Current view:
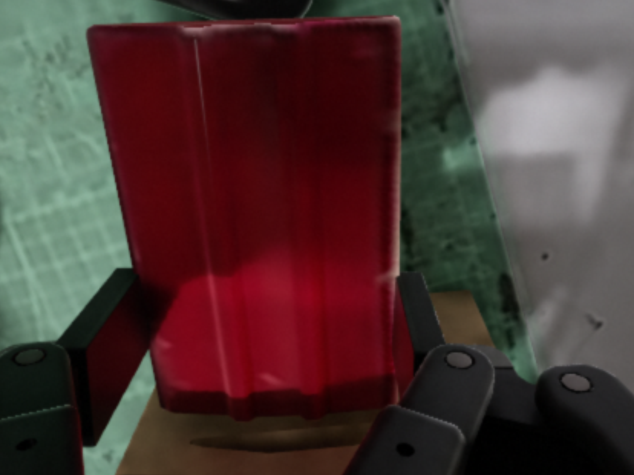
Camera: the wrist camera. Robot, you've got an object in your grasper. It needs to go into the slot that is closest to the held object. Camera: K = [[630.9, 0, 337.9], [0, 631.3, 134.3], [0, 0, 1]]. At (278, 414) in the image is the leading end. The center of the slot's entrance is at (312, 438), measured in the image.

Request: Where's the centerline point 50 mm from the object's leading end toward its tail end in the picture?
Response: (263, 254)

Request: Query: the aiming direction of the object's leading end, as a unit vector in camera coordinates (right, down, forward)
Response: [0.03, 0.91, 0.41]

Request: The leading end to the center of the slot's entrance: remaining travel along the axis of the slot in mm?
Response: 4.0 mm

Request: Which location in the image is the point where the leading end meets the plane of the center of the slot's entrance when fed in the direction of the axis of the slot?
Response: (280, 427)

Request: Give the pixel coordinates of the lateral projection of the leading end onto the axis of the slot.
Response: (310, 424)

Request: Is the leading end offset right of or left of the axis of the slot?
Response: left

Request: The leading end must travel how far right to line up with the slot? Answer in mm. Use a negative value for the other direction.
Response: 7.8

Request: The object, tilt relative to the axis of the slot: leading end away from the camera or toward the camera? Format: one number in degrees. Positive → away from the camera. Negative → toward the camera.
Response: 11.5

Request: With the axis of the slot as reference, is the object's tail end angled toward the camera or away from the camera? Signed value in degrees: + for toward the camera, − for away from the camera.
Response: 11.5

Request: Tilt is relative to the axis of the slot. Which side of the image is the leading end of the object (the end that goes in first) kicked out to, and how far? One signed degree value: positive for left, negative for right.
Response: 2.2°

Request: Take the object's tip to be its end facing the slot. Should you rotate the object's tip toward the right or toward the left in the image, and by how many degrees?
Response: Toward the right, 2.2°

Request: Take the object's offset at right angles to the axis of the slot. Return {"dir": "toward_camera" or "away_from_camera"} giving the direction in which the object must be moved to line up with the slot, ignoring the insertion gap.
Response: {"dir": "toward_camera"}

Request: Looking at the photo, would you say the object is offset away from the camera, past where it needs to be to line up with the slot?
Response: Yes
